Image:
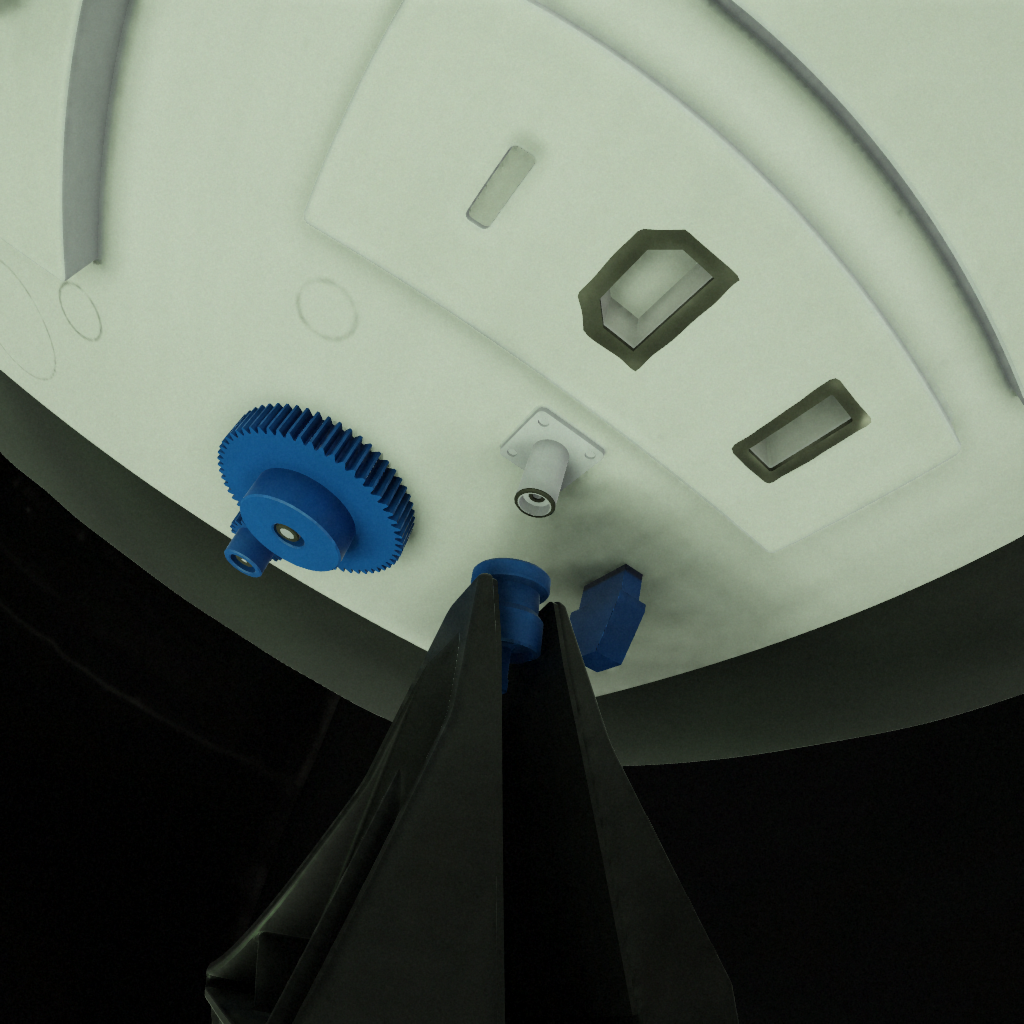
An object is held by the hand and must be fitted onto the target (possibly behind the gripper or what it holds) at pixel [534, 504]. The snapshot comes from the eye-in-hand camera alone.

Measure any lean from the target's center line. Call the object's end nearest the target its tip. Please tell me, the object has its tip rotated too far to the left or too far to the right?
Too far to the left.
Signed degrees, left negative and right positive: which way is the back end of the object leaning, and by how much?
+9°
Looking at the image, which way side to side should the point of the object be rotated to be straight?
Right
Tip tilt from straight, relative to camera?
5° toward the camera.
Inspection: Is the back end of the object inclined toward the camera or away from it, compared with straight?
The back end is inclined 5° away from the camera.
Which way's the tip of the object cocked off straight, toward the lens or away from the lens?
Toward
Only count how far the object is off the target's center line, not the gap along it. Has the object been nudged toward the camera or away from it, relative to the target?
Away from it
